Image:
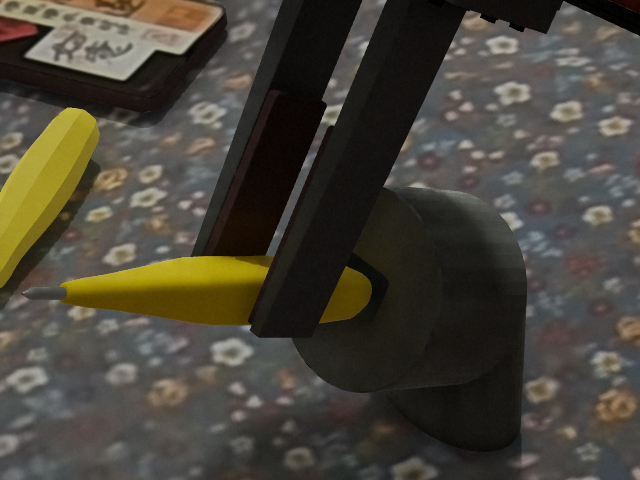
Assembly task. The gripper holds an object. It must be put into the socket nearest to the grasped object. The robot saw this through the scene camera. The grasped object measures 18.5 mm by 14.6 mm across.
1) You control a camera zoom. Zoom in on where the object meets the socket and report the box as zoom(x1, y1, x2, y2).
zoom(180, 110, 470, 400)
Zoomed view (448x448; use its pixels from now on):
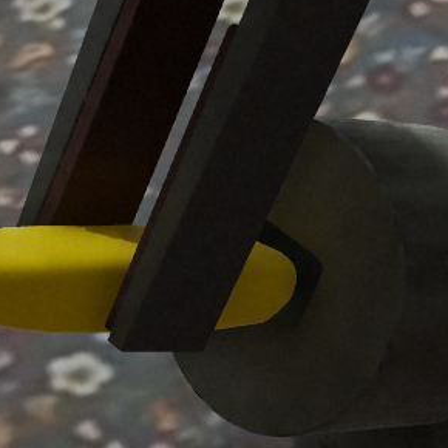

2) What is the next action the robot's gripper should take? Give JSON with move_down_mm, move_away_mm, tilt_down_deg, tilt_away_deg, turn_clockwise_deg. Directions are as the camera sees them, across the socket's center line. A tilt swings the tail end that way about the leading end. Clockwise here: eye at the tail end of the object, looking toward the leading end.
{"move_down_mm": -0.2, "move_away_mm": 0.1, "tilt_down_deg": -1, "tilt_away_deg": 0, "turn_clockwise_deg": 10}

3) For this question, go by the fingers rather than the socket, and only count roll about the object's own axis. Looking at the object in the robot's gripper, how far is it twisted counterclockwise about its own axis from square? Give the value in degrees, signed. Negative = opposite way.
+8

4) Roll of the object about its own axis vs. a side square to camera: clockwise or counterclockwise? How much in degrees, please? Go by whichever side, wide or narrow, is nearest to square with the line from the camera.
21° clockwise
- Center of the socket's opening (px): [272, 274]
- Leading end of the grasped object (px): [268, 275]
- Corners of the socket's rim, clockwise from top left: [253, 209], [326, 264], [291, 340], [220, 284]
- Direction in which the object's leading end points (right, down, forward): [0.66, 0.02, 0.75]
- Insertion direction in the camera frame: [0.66, 0.02, 0.75]
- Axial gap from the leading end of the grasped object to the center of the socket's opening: 1 mm
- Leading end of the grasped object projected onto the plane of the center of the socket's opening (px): [273, 275]
